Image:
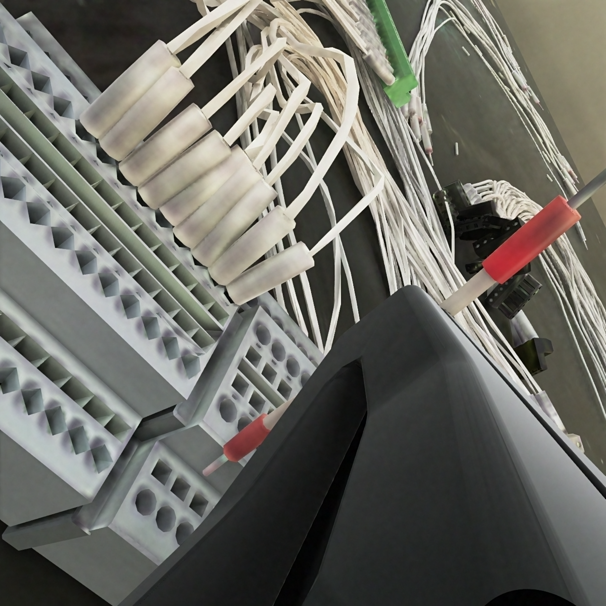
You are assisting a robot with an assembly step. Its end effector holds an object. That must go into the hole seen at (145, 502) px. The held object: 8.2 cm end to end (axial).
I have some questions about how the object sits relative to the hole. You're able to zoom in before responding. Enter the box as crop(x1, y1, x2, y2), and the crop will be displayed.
crop(80, 330, 350, 600)
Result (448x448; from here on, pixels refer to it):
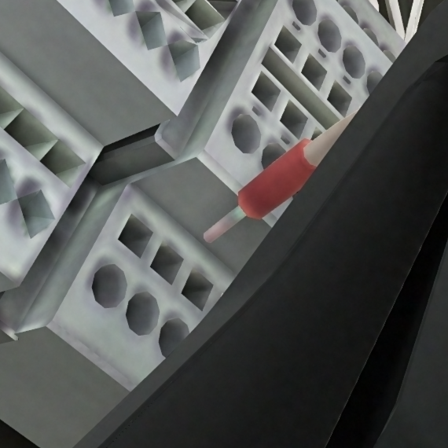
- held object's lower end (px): x=207, y=237
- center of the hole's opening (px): x=109, y=285
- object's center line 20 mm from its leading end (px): x=324, y=148
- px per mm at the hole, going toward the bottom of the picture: 9.8
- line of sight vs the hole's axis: 37.5 degrees
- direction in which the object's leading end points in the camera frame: [-0.64, 0.56, 0.53]
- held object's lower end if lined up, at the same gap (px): x=170, y=268
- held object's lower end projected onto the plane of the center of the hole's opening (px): x=147, y=254
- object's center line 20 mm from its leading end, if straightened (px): x=350, y=196

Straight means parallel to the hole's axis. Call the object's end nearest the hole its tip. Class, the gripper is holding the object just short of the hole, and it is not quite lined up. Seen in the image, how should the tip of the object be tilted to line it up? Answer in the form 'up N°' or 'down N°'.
up 14.1°

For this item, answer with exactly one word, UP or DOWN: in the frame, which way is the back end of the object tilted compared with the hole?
UP

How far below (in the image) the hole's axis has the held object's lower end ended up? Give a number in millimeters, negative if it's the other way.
-2.0

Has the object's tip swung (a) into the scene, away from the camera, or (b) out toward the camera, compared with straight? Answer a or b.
a

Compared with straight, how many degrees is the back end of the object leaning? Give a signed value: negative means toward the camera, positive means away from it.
-3.2°

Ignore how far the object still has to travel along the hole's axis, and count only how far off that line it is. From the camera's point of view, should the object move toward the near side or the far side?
Toward the near side.

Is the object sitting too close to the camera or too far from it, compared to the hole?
Too far
